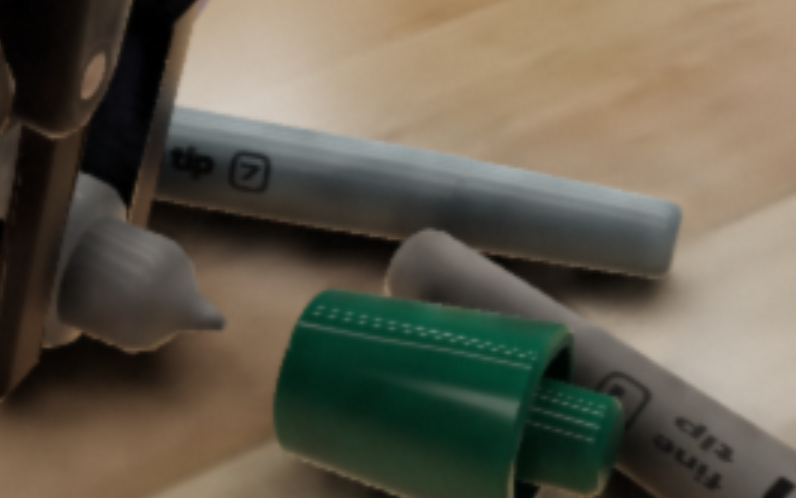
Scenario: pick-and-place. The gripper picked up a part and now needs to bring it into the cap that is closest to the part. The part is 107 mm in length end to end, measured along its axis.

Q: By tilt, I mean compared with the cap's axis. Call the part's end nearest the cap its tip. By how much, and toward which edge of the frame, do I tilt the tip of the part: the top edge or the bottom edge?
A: 6.9° toward the top edge
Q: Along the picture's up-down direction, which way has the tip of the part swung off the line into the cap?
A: Downward
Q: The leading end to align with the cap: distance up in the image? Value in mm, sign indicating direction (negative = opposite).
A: -1.8
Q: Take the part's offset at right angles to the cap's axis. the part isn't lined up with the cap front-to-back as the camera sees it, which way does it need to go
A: forward, toward the camera
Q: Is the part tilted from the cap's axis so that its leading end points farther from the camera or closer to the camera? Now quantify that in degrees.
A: farther, 3.6°
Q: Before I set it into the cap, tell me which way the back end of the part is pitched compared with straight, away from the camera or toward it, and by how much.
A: Toward the camera by 3.6°
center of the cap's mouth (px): (308, 369)
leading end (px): (225, 325)
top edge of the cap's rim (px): (329, 295)
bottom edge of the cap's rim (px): (286, 443)
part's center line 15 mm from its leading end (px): (92, 268)
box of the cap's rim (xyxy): [276, 296, 338, 443]
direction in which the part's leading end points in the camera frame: [0.87, 0.38, -0.31]
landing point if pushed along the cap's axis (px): (337, 358)
